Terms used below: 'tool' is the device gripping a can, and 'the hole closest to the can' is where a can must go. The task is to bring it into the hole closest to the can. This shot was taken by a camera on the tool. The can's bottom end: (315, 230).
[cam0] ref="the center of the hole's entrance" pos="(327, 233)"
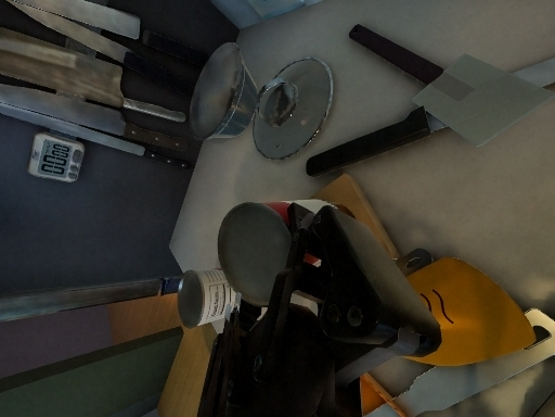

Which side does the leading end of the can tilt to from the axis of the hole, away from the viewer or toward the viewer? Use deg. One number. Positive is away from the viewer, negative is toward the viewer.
7
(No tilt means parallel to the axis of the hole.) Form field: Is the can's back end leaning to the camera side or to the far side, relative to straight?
The back end leans 7° to the camera side.
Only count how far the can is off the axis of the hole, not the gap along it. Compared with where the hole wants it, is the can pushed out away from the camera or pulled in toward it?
Pushed out
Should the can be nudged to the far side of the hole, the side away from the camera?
No
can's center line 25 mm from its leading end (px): (305, 234)
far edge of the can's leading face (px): (288, 229)
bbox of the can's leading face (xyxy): [288, 198, 348, 262]
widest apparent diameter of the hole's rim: 65 px
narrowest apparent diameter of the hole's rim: 59 px
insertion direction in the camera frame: [0.67, 0.13, 0.73]
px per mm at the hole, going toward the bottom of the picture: 0.8
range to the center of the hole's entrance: 25.2 cm
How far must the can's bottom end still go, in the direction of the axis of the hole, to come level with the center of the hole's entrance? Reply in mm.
Can't tell exactly at this size: probably 0 to 26 mm. A closer look would help.
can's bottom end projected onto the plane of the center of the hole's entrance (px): (321, 231)
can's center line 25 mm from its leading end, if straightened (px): (303, 229)
